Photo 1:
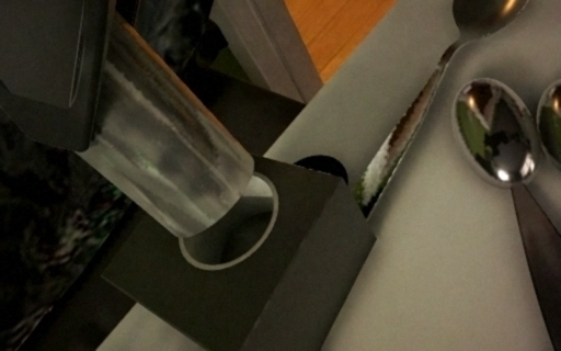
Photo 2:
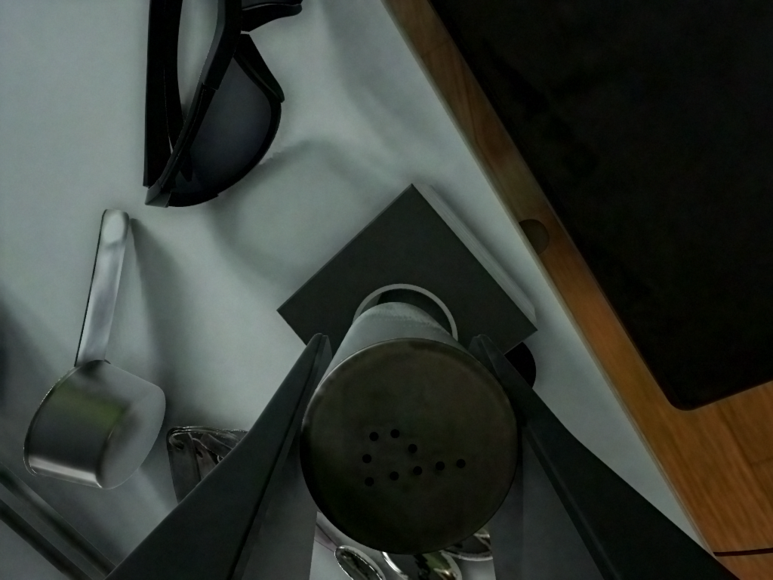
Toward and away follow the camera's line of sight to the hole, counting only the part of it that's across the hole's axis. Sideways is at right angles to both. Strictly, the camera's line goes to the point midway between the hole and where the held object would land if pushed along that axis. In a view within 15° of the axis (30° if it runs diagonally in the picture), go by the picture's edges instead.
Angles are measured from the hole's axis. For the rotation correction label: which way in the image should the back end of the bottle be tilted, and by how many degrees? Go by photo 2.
Left, 15°
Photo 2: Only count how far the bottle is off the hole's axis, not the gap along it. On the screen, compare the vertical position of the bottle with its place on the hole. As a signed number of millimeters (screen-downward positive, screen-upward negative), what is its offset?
+2 mm
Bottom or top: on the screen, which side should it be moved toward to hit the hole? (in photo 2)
top
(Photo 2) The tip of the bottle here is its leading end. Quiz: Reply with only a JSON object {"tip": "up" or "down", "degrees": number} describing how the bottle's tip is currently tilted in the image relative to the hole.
{"tip": "down", "degrees": 9}
